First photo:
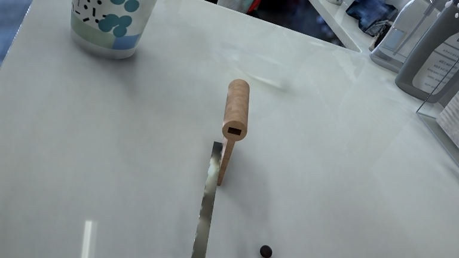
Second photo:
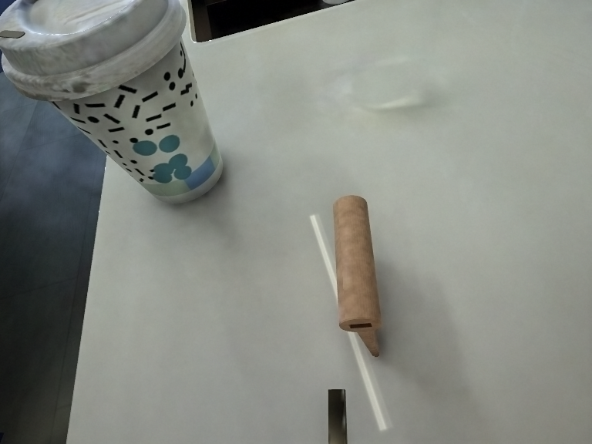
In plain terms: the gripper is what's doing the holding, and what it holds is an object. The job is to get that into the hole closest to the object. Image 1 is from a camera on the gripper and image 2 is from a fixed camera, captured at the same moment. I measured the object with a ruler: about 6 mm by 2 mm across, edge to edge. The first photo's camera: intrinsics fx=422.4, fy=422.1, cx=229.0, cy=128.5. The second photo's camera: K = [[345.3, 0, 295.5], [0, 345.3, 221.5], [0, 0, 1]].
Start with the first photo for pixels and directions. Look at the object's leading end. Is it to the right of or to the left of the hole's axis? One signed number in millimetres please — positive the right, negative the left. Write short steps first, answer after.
Leading end at [218, 143], hole at [234, 131]
Gap along the axis ≈ 23.5 mm
Pushed straight in, it lands at [221, 122]
Its miss has a component of 13.8 px to the left
Scale that way ≈ 1.51 px/mm
Offset = 13.8 / 1.51 = 9.1 mm
Answer: -9.1
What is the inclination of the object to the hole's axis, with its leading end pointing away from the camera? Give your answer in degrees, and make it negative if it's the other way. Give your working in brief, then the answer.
Leading end at [218, 143]
50 mm back along its center line: [208, 197]
If it were straight, that would be at [209, 200]
The difference has a component of 2.7 px nearer to the camera
At about 1.43 px/mm, that's 2.7 / 1.43 = 1.9 mm
Its tail end leans asin(1.9 / 50) = 2° that way, so its leading end points further from the camera
Answer: 2
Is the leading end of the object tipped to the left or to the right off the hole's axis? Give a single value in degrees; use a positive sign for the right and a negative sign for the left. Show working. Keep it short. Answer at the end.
Leading end at [218, 143]
50 mm back along its center line: [208, 197]
If it were straight, that would be at [209, 200]
The difference has a component of 1.1 px to the left
At about 1.95 px/mm, that's 1.1 / 1.95 = 0.6 mm
Its tail end leans asin(0.6 / 50) = 1° that way, so its leading end points to the right
Answer: 1
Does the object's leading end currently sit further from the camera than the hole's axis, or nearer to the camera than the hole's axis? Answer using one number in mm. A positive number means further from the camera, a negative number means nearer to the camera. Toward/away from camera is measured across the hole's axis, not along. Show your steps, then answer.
The first photo: leading end at [218, 143], hole at [234, 131]
The second photo: leading end at [336, 389], hole at [360, 325]
Let g be the gap along the axis, d the offset away from the first photo's camera, and s the offset to the right in the first photo
s ≈ -9.2 mm
In the first photo it looks 8.5 mm out along the axis: 0.56 g + 0.83 d + 0.02 s = 8.5
In the second photo it looks 21.5 mm out along the axis: 0.95 g + 0.3 d - 0.08 s = 21.5
Solving: g = 23.6 mm, d = -5.4 mm
Answer: -5.4
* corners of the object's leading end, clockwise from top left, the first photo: [214, 141], [223, 143], [222, 145], [213, 143]
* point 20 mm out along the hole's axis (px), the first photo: [232, 149]
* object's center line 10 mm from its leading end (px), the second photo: [337, 422]
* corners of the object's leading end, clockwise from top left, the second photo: [327, 389], [344, 389], [345, 390], [329, 390]
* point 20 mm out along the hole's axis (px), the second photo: [365, 380]
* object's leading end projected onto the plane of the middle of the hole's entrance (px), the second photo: [334, 324]
